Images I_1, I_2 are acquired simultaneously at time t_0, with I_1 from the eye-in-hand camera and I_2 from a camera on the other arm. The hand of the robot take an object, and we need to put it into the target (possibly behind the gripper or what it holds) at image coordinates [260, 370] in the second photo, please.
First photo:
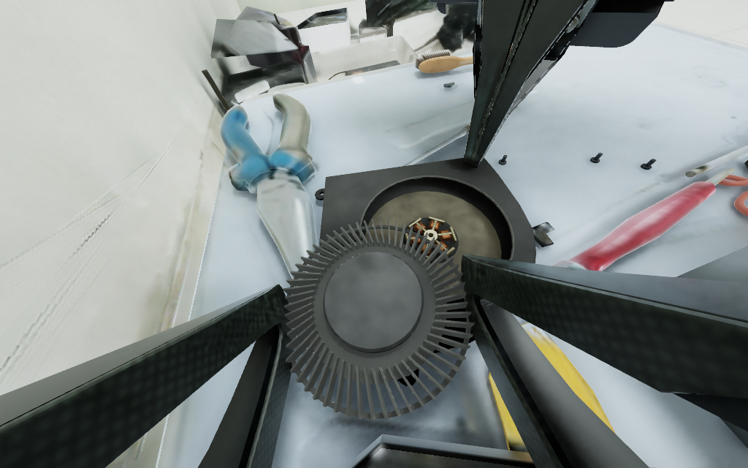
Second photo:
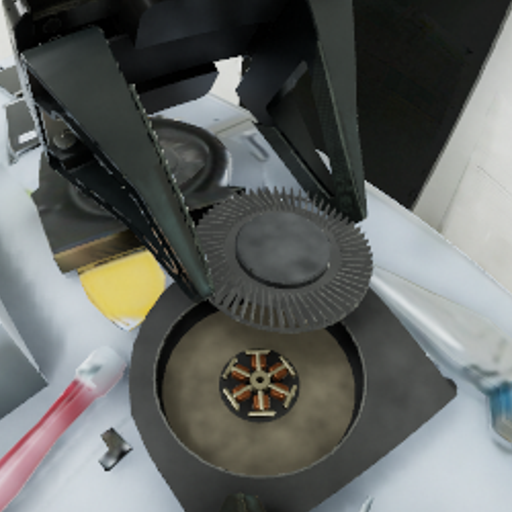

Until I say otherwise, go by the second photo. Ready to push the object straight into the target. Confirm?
No. Move the object 2.6 mm to the left and 39.7 mm nearer to the camera. Then slide it straight in.
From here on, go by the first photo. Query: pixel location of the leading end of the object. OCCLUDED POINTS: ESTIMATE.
[374, 299]
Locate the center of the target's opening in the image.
[433, 226]
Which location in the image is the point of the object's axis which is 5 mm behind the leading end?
[372, 294]
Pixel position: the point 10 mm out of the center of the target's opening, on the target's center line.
[436, 211]
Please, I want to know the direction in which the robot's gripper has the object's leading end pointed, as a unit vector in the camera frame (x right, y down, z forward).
[0.10, 0.56, 0.82]
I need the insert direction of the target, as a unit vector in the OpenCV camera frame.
[0.08, 0.55, 0.83]
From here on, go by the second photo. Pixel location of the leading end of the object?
[282, 254]
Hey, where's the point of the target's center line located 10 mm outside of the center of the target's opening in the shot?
[262, 354]
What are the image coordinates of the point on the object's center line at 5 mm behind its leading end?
[283, 244]
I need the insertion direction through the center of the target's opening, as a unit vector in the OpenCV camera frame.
[0.01, 0.50, 0.87]
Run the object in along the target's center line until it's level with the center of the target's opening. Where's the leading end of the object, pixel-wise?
[281, 265]
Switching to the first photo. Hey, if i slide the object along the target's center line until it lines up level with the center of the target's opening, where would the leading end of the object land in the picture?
[375, 304]
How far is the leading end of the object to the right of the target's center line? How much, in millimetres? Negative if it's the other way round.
-18.8
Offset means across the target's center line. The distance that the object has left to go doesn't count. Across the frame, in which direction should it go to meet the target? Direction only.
right
